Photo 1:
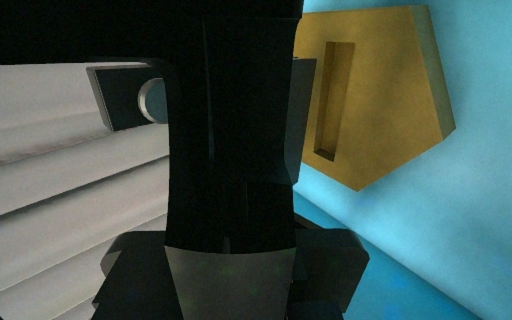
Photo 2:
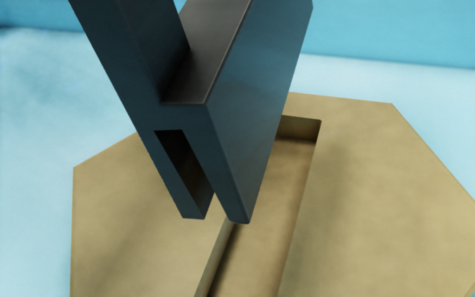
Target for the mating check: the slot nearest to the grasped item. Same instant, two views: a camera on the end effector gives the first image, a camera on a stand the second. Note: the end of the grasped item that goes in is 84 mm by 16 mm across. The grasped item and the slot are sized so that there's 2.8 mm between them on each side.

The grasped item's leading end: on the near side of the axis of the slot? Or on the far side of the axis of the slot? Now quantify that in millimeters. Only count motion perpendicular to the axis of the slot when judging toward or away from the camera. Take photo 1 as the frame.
0 mm
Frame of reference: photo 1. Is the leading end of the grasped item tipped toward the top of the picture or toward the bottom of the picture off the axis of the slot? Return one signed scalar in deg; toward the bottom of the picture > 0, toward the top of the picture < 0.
0.7
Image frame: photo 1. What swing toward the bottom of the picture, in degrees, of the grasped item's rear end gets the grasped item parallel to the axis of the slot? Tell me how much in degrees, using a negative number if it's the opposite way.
0.7
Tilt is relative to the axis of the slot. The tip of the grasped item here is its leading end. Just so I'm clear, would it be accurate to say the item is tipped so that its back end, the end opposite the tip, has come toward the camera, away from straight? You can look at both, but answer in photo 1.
Yes
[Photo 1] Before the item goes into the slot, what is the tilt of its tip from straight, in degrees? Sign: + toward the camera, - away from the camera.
-10.7°
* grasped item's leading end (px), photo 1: (296, 126)
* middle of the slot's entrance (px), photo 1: (330, 108)
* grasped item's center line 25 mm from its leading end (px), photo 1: (272, 136)
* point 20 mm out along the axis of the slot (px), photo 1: (313, 115)
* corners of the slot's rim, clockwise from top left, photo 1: (326, 41), (355, 42), (333, 162), (313, 152)
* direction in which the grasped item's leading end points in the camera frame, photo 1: [0.69, -0.33, 0.65]
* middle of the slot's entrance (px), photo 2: (266, 199)
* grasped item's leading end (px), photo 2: (259, 94)
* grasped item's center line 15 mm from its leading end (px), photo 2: (247, 48)
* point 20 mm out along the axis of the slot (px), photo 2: (265, 152)
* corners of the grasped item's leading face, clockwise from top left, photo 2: (265, 11), (313, 8), (249, 226), (181, 219)
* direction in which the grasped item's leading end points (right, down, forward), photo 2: [0.23, 0.69, 0.69]
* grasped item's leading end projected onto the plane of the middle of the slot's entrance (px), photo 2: (263, 195)
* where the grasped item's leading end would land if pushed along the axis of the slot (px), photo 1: (331, 111)
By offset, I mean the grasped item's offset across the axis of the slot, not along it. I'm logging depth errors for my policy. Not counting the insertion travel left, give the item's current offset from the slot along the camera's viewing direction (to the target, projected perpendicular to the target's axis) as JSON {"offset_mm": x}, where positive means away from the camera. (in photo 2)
{"offset_mm": 2}
